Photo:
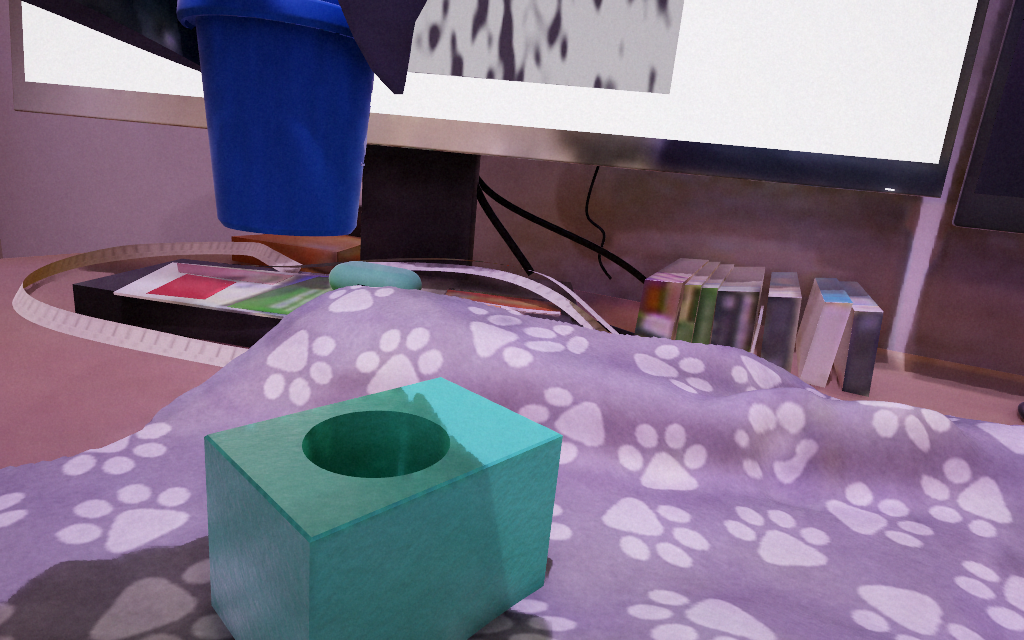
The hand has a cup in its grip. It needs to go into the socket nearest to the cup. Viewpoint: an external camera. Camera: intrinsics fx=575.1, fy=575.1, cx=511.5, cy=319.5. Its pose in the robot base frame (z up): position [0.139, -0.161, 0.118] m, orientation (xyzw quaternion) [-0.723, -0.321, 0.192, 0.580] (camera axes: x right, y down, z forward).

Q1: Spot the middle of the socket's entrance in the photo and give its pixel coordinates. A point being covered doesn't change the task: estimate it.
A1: (378, 440)
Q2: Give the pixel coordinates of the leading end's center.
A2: (289, 228)
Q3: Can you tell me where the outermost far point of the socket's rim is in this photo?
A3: (374, 410)
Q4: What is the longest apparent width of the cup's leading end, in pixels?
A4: 139
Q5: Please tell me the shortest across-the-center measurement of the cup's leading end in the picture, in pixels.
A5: 15
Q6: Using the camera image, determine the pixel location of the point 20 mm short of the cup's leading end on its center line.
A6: (290, 129)
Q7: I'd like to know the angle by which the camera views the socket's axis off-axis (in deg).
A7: 63
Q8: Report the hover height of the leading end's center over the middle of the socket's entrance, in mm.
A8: 48.9
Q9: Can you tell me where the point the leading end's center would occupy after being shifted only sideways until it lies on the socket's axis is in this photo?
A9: (386, 235)
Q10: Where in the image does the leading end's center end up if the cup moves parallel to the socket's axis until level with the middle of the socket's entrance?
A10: (290, 439)
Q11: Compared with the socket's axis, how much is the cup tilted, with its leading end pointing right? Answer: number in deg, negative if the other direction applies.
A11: 0
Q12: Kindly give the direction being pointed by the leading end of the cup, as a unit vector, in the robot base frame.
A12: [0.01, -0.01, -1.00]
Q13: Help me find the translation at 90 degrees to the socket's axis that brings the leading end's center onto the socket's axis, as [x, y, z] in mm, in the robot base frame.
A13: [11.7, 16.1, 0.0]
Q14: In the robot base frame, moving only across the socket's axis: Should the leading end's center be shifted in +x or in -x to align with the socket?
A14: +x
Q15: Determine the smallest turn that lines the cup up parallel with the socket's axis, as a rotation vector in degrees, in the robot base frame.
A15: [1, 0, 0]
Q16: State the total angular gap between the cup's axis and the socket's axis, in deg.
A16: 1
